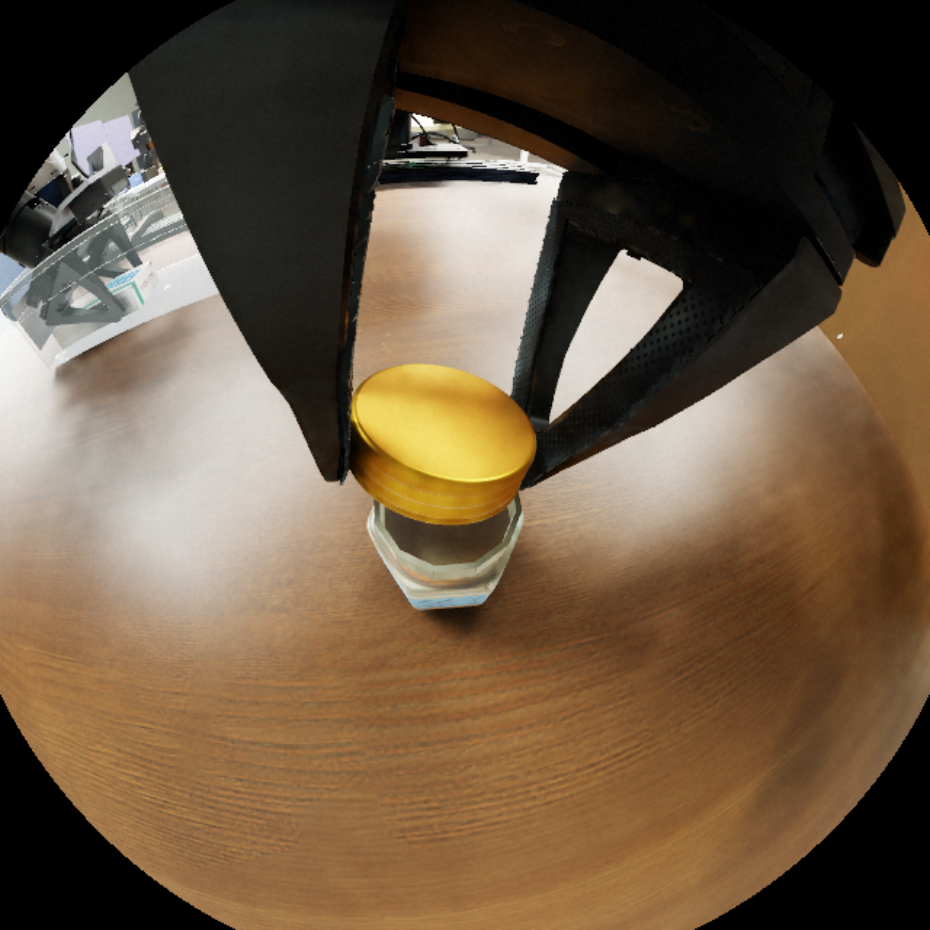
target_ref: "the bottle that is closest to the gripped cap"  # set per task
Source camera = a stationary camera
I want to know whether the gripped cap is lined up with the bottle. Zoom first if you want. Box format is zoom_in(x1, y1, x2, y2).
zoom_in(290, 330, 620, 660)
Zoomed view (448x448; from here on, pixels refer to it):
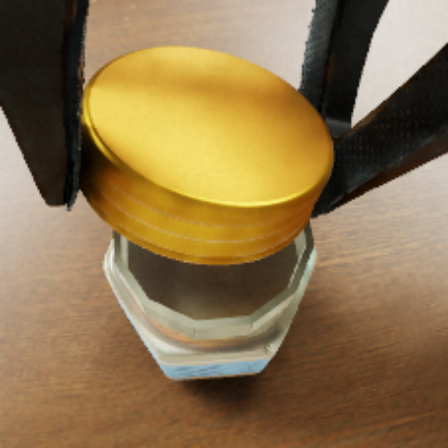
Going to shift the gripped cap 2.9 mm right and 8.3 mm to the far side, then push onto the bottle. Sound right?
No. That move goes the wrong way. Tilt the gripped cap's tail end 12 deg left and 15 deg to the near side, pivoting on its leading end. Move the gripped cap 2.9 mm right and 8.3 mm to the near side. Then push it straight on.
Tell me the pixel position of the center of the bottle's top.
[212, 229]
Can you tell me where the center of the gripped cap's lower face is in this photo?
[197, 164]
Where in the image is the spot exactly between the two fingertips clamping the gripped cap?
[188, 178]
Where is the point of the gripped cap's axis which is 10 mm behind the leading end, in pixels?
[211, 118]
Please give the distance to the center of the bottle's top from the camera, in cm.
8.3 cm
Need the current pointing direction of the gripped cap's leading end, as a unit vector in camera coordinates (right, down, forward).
[-0.27, 0.69, 0.67]
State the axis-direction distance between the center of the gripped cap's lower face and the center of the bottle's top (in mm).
7.3
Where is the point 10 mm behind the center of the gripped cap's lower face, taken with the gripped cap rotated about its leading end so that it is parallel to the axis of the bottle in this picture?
[197, 128]
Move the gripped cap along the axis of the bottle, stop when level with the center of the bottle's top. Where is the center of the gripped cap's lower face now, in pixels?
[197, 186]
